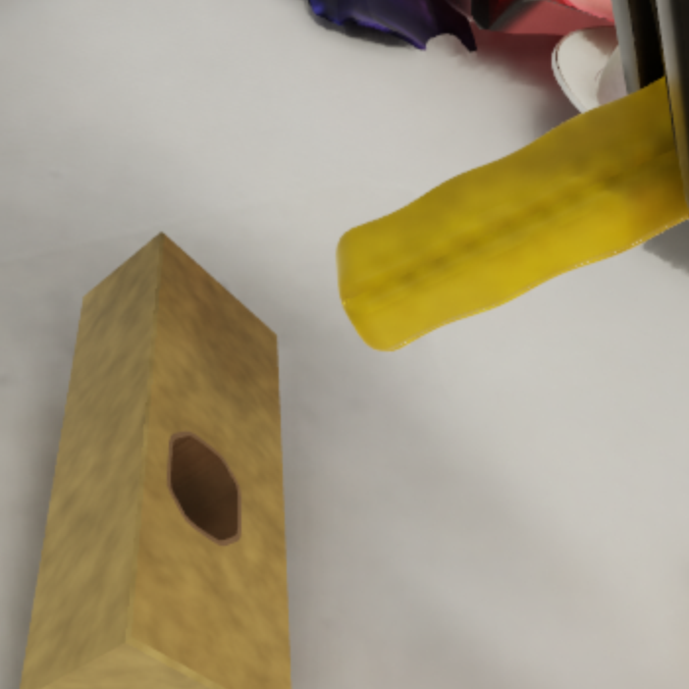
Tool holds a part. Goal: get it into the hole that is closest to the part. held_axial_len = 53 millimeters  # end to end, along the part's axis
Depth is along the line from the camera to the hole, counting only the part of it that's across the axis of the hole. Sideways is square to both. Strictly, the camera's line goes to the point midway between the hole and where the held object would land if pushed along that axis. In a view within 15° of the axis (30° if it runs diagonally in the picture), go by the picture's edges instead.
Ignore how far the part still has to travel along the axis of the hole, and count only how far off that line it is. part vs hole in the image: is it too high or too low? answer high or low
high
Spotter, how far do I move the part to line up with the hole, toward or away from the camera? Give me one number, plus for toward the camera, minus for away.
-5.4 mm
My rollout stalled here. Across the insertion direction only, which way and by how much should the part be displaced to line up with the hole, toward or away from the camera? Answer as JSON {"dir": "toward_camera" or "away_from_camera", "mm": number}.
{"dir": "away_from_camera", "mm": 5.4}
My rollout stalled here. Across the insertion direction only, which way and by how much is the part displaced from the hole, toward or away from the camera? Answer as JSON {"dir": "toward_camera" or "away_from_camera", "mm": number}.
{"dir": "toward_camera", "mm": 5.4}
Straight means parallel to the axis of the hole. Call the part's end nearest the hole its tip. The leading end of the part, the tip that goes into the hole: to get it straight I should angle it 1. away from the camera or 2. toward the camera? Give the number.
1
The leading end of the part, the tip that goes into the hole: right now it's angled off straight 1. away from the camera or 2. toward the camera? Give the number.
2
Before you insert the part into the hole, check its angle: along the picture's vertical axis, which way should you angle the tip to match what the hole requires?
Down
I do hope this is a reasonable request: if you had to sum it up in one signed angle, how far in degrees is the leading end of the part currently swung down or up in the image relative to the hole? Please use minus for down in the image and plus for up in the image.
+9.0°
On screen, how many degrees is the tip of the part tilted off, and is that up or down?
9.0°, up
